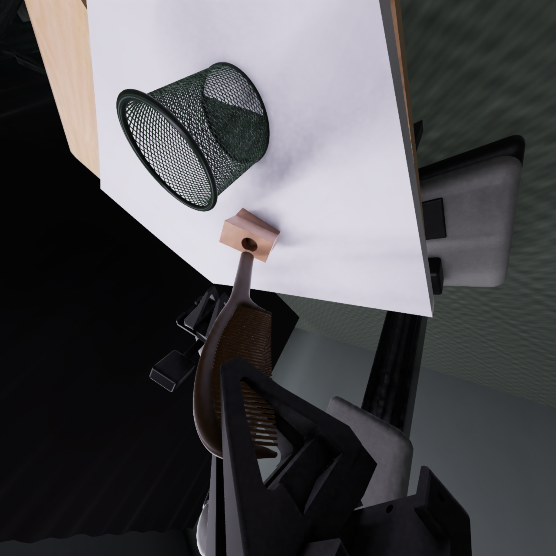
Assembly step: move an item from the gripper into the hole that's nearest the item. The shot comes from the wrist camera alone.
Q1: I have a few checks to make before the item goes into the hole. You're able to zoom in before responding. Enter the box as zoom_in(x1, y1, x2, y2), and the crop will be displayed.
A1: zoom_in(200, 210, 300, 310)
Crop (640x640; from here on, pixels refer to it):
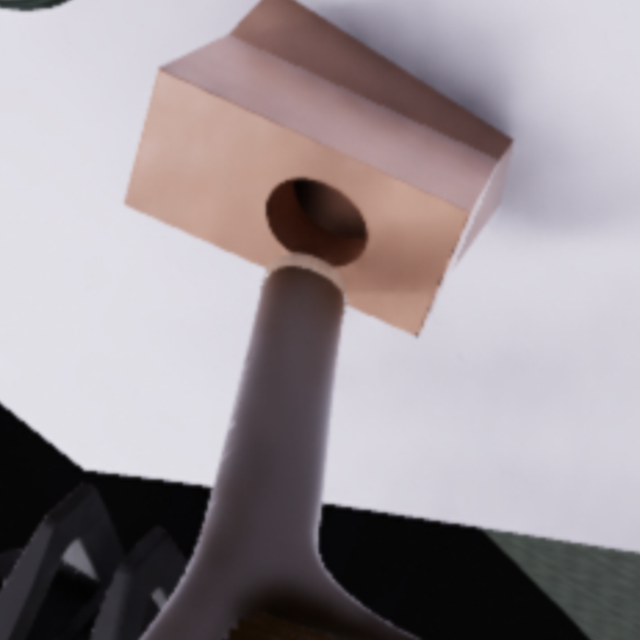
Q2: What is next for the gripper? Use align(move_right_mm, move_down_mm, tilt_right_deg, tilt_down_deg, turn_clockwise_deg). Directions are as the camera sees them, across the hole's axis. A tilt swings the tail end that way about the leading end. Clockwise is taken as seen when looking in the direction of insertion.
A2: align(-0.5, -9.4, -12, -5, 0)
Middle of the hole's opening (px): [316, 223]
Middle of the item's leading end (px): [307, 279]
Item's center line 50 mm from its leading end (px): [285, 392]
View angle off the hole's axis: 25°
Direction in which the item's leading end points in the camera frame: [-0.06, -0.55, 0.84]
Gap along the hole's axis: 12 mm
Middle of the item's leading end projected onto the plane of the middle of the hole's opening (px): [321, 261]
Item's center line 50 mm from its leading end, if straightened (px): [231, 371]
